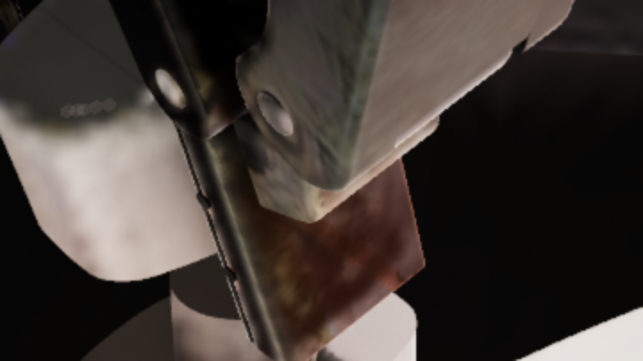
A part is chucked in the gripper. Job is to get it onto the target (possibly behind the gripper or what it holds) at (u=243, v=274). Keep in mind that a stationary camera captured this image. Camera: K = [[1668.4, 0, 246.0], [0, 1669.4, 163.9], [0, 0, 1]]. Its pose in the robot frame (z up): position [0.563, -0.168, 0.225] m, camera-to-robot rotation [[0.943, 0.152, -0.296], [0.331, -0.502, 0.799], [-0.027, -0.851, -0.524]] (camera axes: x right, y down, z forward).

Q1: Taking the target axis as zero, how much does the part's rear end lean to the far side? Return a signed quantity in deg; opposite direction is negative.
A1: -10
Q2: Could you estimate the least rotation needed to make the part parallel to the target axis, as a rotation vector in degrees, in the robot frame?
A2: [-14, 7, 0]
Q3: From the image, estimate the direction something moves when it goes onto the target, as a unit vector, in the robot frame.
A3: [0.00, 0.00, -1.00]
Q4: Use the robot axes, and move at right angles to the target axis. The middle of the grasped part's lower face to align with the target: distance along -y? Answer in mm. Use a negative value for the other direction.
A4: -1.4
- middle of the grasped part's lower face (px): (223, 144)
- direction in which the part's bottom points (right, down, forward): [0.22, 0.72, 0.66]
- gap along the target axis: 19.0 mm
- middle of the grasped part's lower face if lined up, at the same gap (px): (238, 139)
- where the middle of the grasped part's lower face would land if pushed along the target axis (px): (229, 279)
